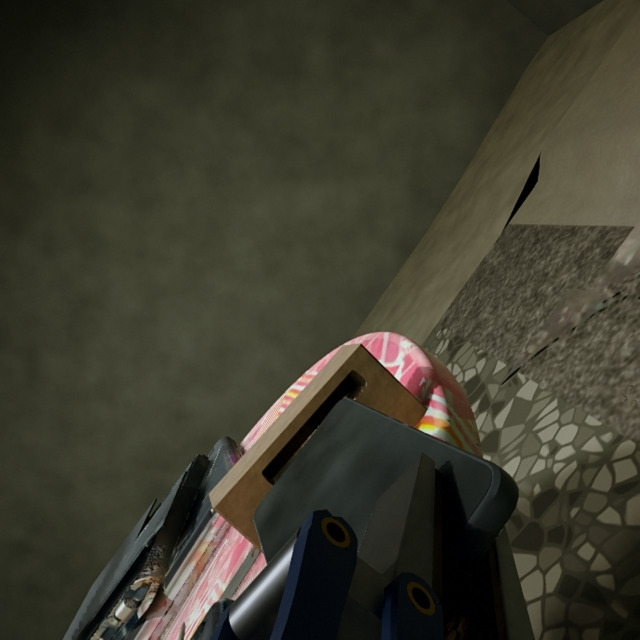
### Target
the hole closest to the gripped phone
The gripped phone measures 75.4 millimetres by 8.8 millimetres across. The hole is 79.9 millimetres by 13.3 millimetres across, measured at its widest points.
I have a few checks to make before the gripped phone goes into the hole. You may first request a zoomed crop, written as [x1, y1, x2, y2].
[160, 340, 420, 600]
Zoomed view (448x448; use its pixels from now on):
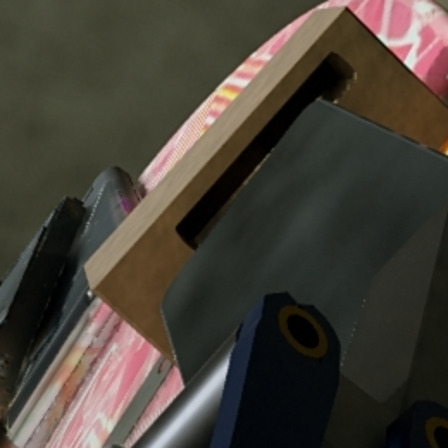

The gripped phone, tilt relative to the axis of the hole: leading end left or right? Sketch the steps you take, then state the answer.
Leading end at (247, 203)
50 mm back along its center line: (284, 248)
If it were straight, that would be at (292, 234)
The difference has a component of 8.1 px left
At about 3.99 px/mm, that's 8.1 / 3.99 = 2.0 mm
Its tail end leans asin(2.0 / 50) = 2° that way, so its leading end points right
Answer: right

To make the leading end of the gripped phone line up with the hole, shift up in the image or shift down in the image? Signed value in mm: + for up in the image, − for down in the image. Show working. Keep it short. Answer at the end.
Leading end at (247, 203), hole at (269, 150)
Gap along the axis ≈ 34.9 mm
Pushed straight in, it lands at (224, 187)
Its miss has a component of 35.2 px down in the image
Scale that way ≈ 3.09 px/mm
Offset = 35.2 / 3.09 = 11.4 mm
Answer: 11.4

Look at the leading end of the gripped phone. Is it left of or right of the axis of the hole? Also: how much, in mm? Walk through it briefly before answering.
Leading end at (247, 203), hole at (269, 150)
Gap along the axis ≈ 34.9 mm
Pushed straight in, it lands at (224, 187)
Its miss has a component of 45.0 px left
Scale that way ≈ 2.98 px/mm
Offset = 45.0 / 2.98 = 15.1 mm
Answer: 15.1 mm left

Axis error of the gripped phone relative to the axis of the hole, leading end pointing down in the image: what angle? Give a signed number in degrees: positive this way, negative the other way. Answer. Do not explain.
-4

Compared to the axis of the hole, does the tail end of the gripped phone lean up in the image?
no

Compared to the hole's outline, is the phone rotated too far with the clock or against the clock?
against

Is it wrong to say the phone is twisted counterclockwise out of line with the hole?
No

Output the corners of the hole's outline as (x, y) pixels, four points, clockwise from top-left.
(333, 48), (360, 75), (201, 258), (171, 230)

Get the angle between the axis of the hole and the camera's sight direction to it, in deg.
15

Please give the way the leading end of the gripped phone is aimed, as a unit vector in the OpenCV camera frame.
[-0.21, 0.02, 0.98]

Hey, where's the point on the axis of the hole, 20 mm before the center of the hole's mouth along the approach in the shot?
(284, 157)

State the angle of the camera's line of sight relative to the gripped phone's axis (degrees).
16

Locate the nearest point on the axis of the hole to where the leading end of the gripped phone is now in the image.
(297, 162)
